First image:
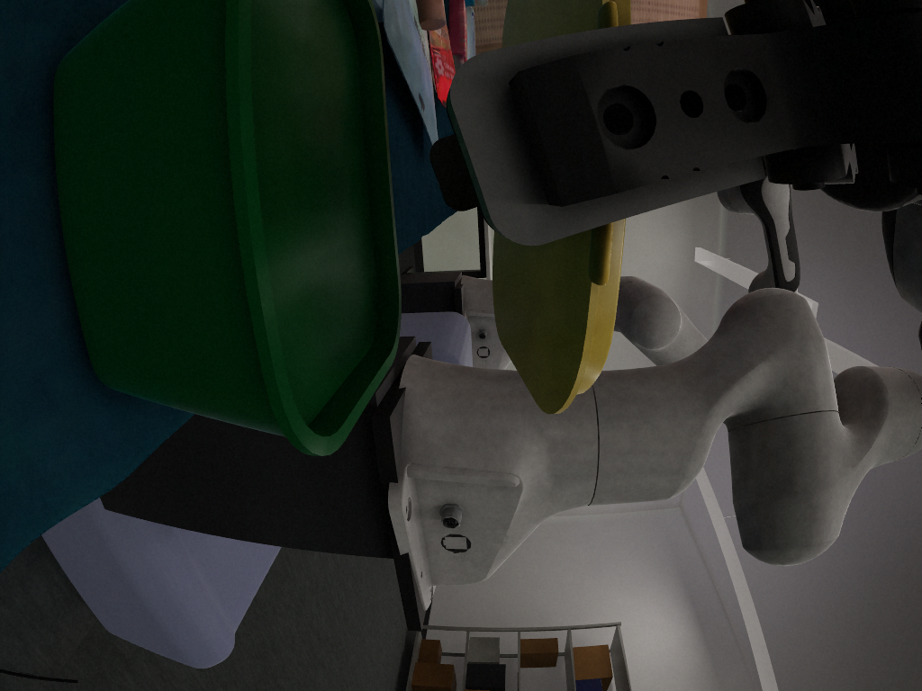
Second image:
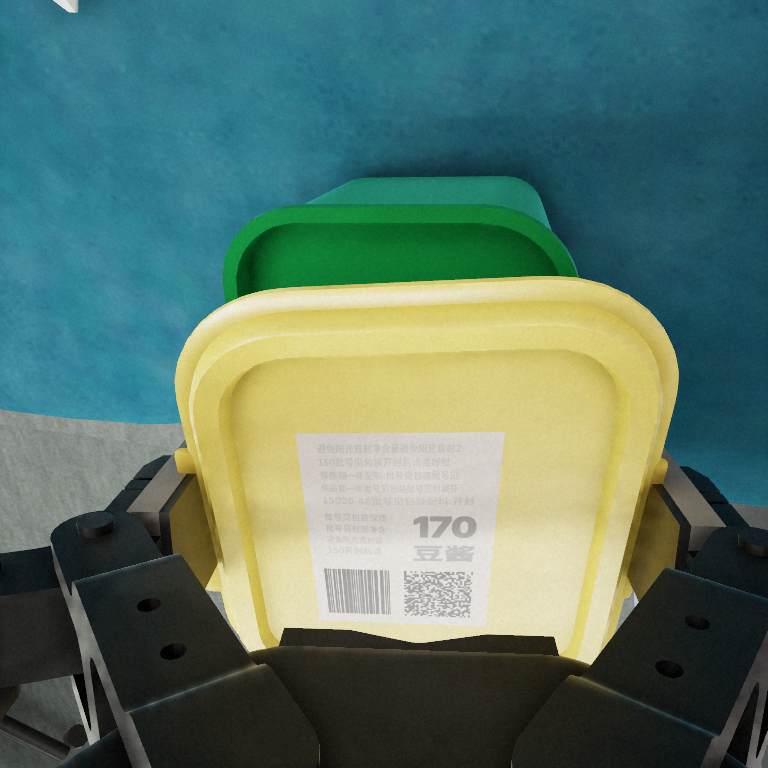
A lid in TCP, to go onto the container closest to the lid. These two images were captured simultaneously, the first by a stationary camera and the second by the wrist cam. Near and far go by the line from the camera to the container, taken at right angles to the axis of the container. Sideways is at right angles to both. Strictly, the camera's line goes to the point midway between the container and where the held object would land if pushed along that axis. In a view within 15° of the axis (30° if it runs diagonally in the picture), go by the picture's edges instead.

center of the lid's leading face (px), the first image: [528, 142]
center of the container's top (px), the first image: [346, 167]
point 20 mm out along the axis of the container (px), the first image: [452, 157]
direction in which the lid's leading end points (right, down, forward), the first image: [-1.00, 0.00, -0.10]
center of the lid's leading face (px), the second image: [417, 516]
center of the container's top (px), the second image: [394, 413]
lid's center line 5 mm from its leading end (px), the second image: [416, 538]
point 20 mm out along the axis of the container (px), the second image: [372, 470]
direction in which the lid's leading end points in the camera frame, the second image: [0.05, -0.61, 0.79]
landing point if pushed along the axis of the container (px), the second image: [447, 407]
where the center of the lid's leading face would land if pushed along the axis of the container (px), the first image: [362, 154]

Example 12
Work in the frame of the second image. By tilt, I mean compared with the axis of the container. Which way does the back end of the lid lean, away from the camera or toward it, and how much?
Away from the camera, 3 degrees.

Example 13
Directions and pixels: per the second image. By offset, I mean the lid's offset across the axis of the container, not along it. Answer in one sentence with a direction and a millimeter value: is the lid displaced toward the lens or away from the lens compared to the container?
It is displaced 5.9 mm toward the lens.

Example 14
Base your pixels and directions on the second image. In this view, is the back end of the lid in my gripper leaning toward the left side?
No

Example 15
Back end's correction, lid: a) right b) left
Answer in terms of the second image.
b
